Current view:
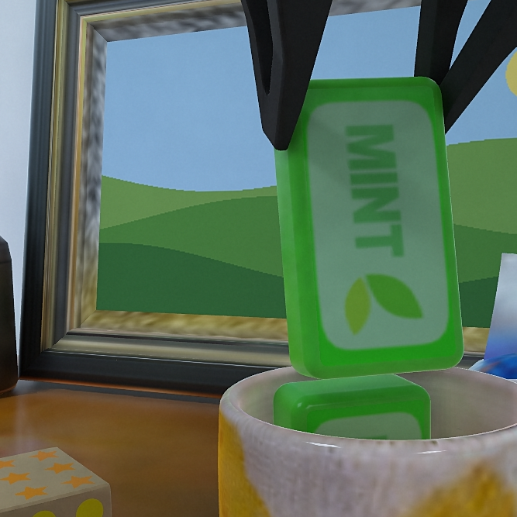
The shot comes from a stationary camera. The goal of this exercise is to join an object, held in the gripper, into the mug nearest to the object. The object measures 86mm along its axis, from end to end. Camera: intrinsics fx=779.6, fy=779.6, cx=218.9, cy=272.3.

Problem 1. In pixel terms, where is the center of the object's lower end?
(376, 372)
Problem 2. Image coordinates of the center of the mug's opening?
(377, 393)
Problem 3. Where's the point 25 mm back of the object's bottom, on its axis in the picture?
(369, 288)
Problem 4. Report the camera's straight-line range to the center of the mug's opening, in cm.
23.8 cm
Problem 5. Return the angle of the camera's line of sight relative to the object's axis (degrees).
85 deg
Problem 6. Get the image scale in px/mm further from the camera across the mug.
0.9
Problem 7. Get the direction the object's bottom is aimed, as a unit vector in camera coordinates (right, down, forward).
[0.07, 1.00, -0.06]
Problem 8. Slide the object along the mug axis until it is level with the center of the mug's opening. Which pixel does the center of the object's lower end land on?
(376, 393)
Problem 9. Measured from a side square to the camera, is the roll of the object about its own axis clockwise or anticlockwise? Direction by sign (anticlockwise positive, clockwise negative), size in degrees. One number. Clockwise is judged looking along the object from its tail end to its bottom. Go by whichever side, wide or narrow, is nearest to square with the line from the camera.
+19
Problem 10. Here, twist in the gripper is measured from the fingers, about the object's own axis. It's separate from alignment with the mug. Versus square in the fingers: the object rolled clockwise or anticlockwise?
Clockwise
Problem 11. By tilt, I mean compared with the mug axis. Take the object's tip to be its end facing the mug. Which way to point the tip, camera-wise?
Away from the camera.
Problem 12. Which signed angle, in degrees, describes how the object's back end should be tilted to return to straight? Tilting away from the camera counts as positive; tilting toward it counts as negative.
-9°
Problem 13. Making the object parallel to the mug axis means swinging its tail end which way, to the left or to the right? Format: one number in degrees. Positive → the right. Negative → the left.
+4
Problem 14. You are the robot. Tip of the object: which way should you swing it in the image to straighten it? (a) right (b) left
b
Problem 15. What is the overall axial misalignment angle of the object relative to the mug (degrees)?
10 deg
